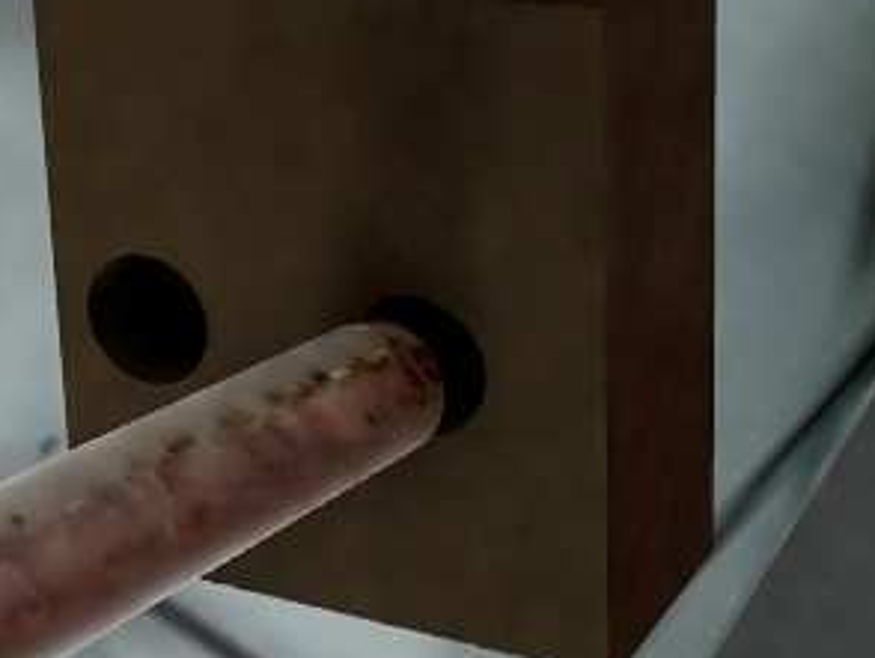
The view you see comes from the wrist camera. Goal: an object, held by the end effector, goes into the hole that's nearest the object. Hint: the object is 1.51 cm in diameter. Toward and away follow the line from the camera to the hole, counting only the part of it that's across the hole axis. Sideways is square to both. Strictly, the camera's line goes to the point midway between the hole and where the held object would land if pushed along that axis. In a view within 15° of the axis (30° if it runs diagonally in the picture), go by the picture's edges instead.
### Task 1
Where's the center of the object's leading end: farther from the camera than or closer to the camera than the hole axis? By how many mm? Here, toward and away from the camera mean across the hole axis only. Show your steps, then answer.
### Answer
Leading end at (380, 386), hole at (414, 366)
Gap along the axis ≈ 2.6 mm
Pushed straight in, it lands at (390, 377)
Its miss has a component of 25.3 px farther from the camera
Scale that way ≈ 7.62 px/mm
Offset = 25.3 / 7.62 = 3.3 mm
Answer: Farther, 3.3 mm
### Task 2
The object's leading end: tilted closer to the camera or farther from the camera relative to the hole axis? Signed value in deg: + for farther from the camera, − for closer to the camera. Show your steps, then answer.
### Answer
Leading end at (380, 386)
50 mm back along its center line: (154, 504)
If it were straight, that would be at (145, 588)
The difference has a component of 55.8 px closer to the camera
At about 8.19 px/mm, that's 55.8 / 8.19 = 6.8 mm
Its rear end leans asin(6.8 / 50) = 8° that way, so its leading end points farther from the camera
Answer: 8
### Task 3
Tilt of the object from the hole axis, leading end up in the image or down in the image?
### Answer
Down
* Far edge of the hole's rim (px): (368, 406)
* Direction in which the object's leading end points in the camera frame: [0.56, -0.12, 0.82]
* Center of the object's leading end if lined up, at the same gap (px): (404, 375)
